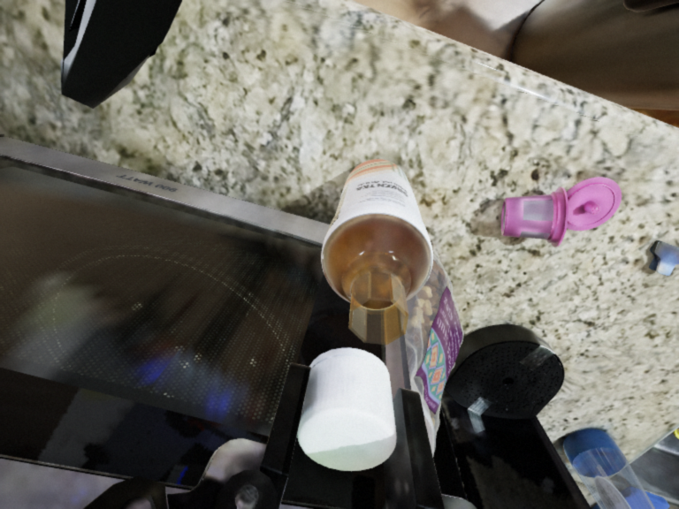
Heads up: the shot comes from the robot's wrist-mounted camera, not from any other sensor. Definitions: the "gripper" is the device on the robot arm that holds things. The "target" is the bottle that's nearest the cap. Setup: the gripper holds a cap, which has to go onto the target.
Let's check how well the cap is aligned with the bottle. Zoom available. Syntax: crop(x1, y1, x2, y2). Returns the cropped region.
crop(230, 230, 470, 470)
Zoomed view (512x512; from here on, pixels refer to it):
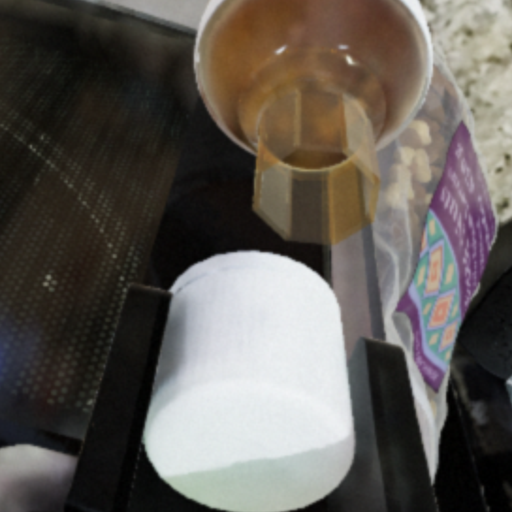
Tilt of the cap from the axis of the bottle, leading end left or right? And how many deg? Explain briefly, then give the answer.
Leading end at (251, 316)
20 mm back along its center line: (242, 426)
If it were straight, that would be at (241, 424)
The difference has a component of 0.8 px right
At about 6.82 px/mm, that's 0.8 / 6.82 = 0.1 mm
Its rear end leans asin(0.1 / 20) = 0° that way
Final answer: 0°
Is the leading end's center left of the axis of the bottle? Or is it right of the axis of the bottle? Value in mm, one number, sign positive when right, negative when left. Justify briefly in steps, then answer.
Leading end at (251, 316), bottle at (315, 196)
Gap along the axis ≈ 22.6 mm
Pushed straight on, it lands at (259, 228)
Its miss has a component of 54.7 px left
Scale that way ≈ 5.03 px/mm
Offset = 54.7 / 5.03 = 10.9 mm
Final answer: -10.9
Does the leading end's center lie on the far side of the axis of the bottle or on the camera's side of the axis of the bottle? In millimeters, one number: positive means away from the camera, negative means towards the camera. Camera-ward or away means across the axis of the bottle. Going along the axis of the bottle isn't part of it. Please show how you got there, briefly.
Leading end at (251, 316), bottle at (315, 196)
Gap along the axis ≈ 22.6 mm
Pushed straight on, it lands at (259, 228)
Its miss has a component of 35.1 px away from the camera
Scale that way ≈ 3.96 px/mm
Offset = 35.1 / 3.96 = 8.9 mm
Final answer: 8.9
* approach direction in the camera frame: [0.10, -0.44, 0.89]
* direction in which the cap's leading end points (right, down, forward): [0.09, -0.46, 0.89]
